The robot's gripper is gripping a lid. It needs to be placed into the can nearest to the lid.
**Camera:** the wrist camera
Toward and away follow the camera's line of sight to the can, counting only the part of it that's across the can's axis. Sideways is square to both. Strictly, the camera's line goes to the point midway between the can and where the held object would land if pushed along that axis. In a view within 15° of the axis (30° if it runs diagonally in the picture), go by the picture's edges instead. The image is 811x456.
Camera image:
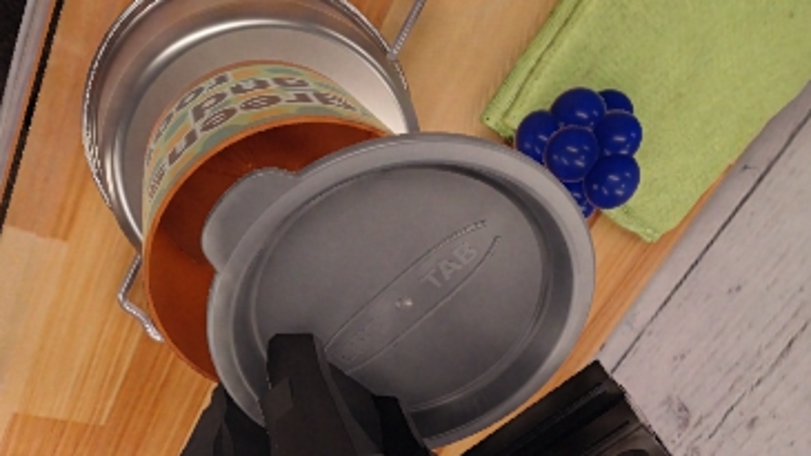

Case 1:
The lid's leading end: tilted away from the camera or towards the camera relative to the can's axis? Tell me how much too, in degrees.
0 degrees

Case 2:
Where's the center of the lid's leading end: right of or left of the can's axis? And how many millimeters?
right, 12.5 mm

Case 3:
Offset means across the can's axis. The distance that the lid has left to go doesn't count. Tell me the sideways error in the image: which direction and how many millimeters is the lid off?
Right, 12.5 mm

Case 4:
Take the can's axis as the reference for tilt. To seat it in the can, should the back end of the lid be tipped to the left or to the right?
right

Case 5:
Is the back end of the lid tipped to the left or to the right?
left
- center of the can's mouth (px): (312, 274)
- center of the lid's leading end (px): (403, 303)
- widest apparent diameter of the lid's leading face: 310 px
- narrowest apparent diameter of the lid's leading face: 245 px
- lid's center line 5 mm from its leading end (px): (410, 321)
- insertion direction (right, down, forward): [-0.33, -0.53, 0.78]
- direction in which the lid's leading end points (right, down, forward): [-0.22, -0.59, 0.78]
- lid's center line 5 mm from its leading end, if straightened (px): (413, 319)
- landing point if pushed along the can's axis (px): (369, 248)
